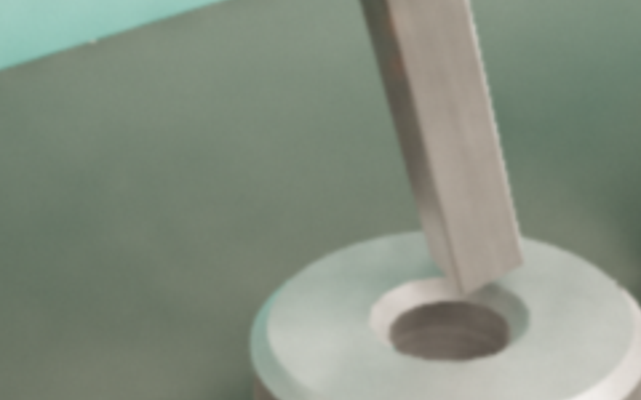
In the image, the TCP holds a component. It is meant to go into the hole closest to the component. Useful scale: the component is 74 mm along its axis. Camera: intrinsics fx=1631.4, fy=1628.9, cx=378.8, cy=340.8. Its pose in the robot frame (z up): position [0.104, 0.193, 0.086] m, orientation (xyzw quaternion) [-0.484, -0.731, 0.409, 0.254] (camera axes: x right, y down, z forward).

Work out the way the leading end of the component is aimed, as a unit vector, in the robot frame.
[-0.32, 0.06, -0.94]

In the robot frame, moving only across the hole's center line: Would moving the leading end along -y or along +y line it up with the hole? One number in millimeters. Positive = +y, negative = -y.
-2.2

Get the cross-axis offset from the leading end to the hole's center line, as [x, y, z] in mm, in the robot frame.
[2.7, -2.2, 0.0]

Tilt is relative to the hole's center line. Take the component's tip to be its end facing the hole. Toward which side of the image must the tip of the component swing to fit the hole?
Left

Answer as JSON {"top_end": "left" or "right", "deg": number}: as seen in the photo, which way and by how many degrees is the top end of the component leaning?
{"top_end": "left", "deg": 10}

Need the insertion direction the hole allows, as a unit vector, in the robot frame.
[0.00, 0.00, -1.00]

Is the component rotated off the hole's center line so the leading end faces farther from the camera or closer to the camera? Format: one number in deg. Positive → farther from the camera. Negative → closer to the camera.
16

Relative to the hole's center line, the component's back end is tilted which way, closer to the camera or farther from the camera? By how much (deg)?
closer, 16°
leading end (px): (477, 261)
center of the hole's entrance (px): (449, 317)
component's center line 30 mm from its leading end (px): (424, 46)
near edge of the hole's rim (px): (449, 359)
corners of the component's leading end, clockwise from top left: (429, 257), (492, 224), (527, 266), (462, 300)
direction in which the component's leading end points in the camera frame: [0.21, 0.65, 0.73]
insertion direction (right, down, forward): [0.02, 0.84, 0.54]
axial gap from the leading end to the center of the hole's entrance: 6.0 mm
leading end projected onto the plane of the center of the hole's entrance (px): (477, 309)
